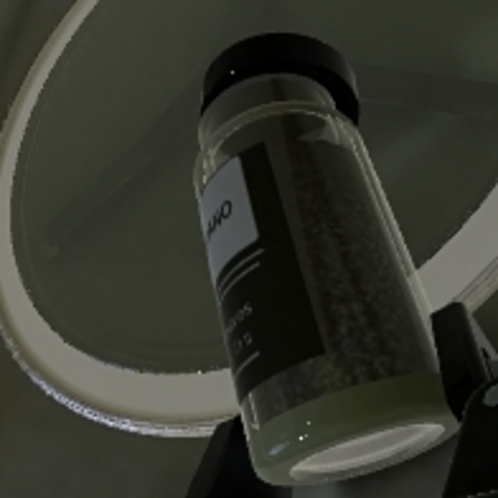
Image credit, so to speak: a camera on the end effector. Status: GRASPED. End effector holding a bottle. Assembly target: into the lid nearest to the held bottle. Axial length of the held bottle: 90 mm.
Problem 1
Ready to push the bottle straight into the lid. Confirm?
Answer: No. Tilt the bottle's back end 11° left and 2° away from the camera, pivoting on its leading end. Shift the bottle 3 mm right and 3 mm away from the camera. Then slide it straight in.
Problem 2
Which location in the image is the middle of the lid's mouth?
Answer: x=280, y=119
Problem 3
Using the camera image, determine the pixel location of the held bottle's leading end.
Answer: x=267, y=126
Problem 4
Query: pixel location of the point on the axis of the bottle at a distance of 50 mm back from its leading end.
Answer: x=315, y=285
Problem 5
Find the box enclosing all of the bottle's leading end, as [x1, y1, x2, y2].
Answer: [198, 73, 334, 172]
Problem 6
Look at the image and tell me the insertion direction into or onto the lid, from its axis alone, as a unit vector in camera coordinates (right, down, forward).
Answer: [-0.07, -0.78, 0.62]
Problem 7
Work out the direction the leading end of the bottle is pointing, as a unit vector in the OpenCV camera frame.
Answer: [-0.26, -0.73, 0.63]
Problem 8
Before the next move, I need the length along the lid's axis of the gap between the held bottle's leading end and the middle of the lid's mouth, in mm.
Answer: 6 mm
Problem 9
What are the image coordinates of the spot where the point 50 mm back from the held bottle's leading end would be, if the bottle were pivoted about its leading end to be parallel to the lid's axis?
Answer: x=272, y=294
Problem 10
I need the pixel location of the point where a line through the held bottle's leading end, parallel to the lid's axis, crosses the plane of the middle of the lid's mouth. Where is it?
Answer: x=267, y=111
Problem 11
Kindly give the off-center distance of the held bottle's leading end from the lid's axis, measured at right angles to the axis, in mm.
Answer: 5 mm
